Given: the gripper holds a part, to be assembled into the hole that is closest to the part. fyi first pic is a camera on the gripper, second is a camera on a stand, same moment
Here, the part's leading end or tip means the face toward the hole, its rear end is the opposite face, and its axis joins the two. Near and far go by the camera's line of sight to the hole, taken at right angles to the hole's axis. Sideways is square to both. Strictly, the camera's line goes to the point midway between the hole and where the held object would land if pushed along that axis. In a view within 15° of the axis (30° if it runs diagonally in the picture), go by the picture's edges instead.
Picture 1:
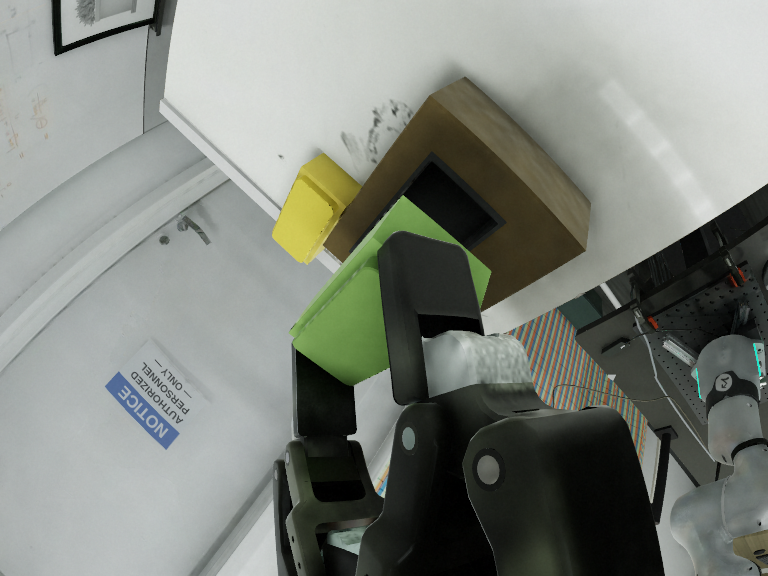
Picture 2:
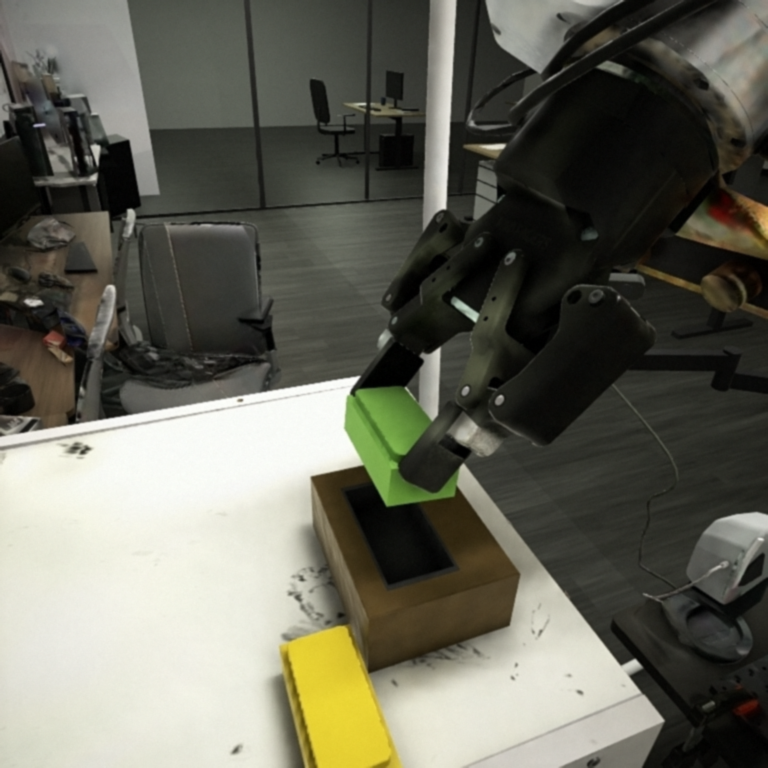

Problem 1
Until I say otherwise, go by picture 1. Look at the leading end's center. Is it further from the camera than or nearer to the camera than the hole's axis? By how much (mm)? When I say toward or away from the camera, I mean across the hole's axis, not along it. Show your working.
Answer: Picture 1: leading end at [388, 286], hole at [415, 238]
Picture 2: leading end at [395, 459], hole at [395, 526]
Let g be the gap along the axis, d the offset away from picture 1's camera, and s the offset to the right in picture 1
s ≈ 2.6 mm
In picture 1 it looks 17.7 mm out along the axis: 0.68 g + 0.73 d - 0.01 s = 17.7
In picture 2 it looks 30.5 mm out along the axis: 0.71 g - 0.61 d + 0.35 s = 30.5
Solving: g = 34.7 mm, d = -8.1 mm
Final answer: Nearer, 8.1 mm

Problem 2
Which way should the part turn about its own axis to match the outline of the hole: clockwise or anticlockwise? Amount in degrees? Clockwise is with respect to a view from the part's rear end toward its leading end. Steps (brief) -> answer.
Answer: Across its leading end, its midline runs from [349, 255] to [424, 315]
Matched to the hole, that would run from [349, 256] to [425, 315]
So it's rolled about 1° clockwise
Final answer: Anticlockwise, 1 degree

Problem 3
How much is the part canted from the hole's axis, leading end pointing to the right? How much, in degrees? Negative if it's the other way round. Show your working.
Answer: Leading end at [388, 286]
20 mm back along its center line: [361, 331]
If it were straight, that would be at [355, 328]
The difference has a component of 6.7 px to the right
At about 3.41 px/mm, that's 6.7 / 3.41 = 2.0 mm
Its rear end leans asin(2.0 / 20) = 6° that way, so its leading end points to the left
Final answer: -6

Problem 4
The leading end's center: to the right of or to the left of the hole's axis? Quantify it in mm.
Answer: Right, 2.6 mm
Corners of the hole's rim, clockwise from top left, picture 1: [430, 159], [498, 224], [404, 296], [353, 250]
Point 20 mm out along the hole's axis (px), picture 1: [392, 267]
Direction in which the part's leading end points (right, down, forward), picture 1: [0.39, -0.67, 0.64]
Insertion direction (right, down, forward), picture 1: [0.48, -0.62, 0.61]
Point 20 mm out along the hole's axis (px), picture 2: [397, 495]
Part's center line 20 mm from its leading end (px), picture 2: [399, 423]
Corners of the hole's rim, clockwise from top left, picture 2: [344, 491], [401, 478], [454, 566], [388, 585]
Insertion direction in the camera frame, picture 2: [-0.03, 0.86, 0.51]
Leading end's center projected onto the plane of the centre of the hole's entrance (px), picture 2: [392, 513]
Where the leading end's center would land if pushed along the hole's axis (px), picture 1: [430, 230]
